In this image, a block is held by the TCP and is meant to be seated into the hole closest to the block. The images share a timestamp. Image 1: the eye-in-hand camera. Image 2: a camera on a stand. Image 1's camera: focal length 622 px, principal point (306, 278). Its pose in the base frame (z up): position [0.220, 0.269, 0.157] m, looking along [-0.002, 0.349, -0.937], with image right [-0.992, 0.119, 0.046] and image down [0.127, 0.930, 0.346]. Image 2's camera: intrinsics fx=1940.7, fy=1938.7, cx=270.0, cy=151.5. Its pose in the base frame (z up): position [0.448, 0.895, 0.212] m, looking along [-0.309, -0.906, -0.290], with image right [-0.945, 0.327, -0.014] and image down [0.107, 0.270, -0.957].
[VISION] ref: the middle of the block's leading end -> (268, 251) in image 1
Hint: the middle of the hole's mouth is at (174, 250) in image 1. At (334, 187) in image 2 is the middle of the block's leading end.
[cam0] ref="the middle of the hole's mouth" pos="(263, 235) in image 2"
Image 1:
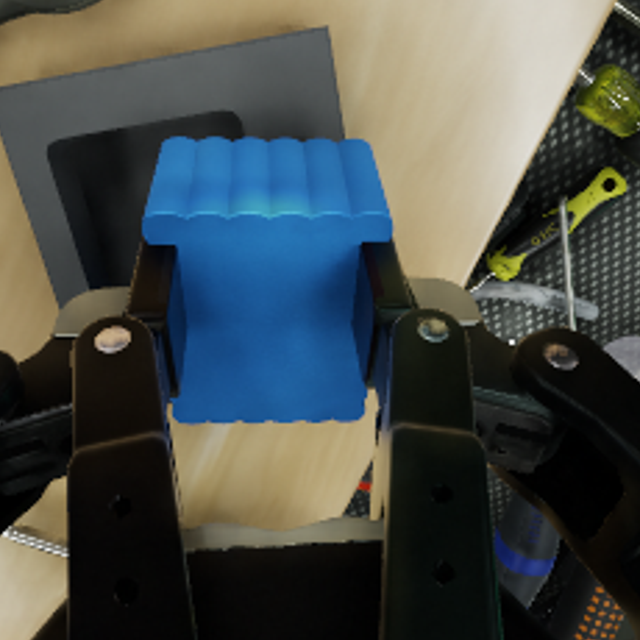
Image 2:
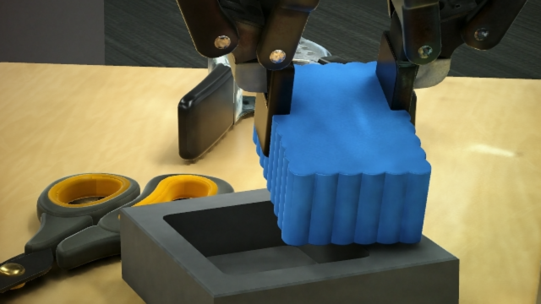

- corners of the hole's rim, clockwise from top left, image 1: (42, 142), (240, 105), (289, 344), (116, 375)
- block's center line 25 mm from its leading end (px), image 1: (272, 323)
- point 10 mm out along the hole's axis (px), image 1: (168, 262)
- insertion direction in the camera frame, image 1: [-0.05, -0.35, 0.94]
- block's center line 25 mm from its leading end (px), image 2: (342, 127)
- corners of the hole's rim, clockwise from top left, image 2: (159, 215), (293, 196), (373, 255), (228, 278)
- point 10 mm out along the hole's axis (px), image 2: (262, 206)
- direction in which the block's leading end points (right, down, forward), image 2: [-0.09, 0.80, 0.60]
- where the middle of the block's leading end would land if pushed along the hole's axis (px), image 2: (334, 225)
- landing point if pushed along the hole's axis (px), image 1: (269, 236)
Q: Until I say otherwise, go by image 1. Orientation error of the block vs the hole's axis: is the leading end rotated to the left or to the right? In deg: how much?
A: left, 7.6°
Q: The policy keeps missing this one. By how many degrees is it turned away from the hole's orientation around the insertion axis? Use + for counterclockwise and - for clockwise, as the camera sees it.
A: -10.9°
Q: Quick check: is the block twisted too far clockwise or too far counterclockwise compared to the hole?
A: clockwise
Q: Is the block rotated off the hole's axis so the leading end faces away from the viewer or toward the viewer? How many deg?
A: toward, 19.5°
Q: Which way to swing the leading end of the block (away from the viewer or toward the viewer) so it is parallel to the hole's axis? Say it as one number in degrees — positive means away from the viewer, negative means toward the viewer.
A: 19.5
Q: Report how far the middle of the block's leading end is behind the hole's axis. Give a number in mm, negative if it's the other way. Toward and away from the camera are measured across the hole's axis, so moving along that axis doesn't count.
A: -11.0
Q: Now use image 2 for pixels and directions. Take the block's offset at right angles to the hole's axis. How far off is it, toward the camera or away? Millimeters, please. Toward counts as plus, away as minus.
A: -9.2 mm
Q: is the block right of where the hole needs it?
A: yes
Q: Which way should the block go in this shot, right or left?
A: It should go left.
